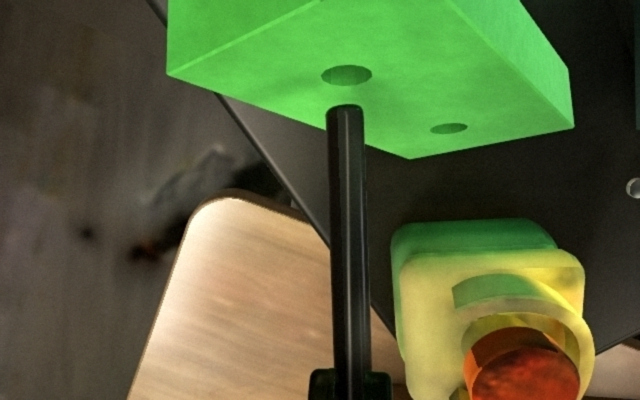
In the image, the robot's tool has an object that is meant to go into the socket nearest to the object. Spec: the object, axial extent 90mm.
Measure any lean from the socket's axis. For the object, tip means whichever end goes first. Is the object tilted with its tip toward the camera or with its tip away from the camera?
It's tilted 9° with its tip toward the camera.

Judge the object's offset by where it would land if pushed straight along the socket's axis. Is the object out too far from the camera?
No

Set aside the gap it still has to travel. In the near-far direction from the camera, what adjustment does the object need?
Move it farther from the camera.

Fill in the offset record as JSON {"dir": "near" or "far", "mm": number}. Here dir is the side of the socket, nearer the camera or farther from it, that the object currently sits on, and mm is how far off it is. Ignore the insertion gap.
{"dir": "near", "mm": 2.9}

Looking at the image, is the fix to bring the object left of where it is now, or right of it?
The fix is to bring it right.

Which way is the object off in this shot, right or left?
It's off to the left.
